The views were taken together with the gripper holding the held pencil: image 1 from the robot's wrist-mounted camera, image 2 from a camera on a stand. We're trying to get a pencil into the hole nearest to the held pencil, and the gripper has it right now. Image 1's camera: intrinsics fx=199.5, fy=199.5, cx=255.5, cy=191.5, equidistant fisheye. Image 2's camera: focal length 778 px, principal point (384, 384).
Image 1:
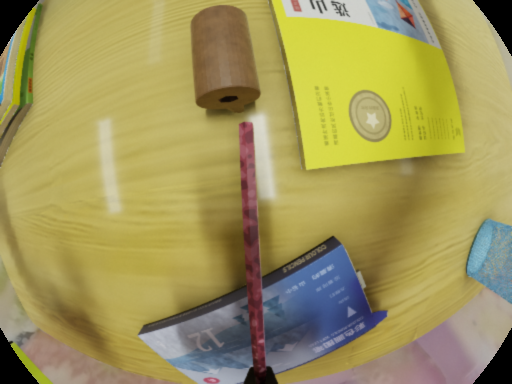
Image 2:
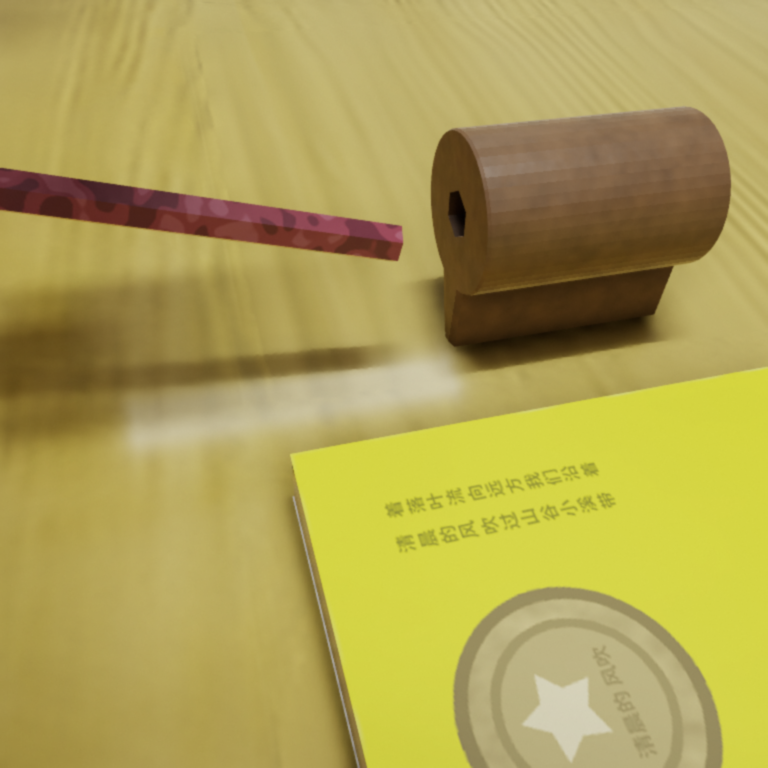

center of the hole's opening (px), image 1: (228, 99)
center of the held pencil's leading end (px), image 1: (246, 124)
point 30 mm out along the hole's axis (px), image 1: (237, 161)
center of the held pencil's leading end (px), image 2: (396, 243)
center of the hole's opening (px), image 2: (456, 214)
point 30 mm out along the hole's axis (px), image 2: (300, 233)
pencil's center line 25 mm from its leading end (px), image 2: (258, 225)
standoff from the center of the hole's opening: 13.8 mm
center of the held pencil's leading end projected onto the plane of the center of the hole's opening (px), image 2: (468, 234)
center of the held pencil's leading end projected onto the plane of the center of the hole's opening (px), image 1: (242, 97)
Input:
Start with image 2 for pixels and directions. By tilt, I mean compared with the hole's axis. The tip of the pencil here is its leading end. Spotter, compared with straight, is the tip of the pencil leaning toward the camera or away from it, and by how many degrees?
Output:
Away from the camera, 3.9°
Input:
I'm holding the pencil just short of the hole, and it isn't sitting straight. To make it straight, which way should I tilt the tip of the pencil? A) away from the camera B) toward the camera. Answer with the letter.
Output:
B
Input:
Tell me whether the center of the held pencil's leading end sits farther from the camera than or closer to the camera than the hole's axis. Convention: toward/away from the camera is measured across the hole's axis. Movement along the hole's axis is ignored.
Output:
closer
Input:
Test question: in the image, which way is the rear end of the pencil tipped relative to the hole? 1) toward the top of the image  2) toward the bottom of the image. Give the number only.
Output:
1
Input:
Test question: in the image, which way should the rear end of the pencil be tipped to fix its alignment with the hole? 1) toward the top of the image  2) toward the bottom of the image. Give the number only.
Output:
2
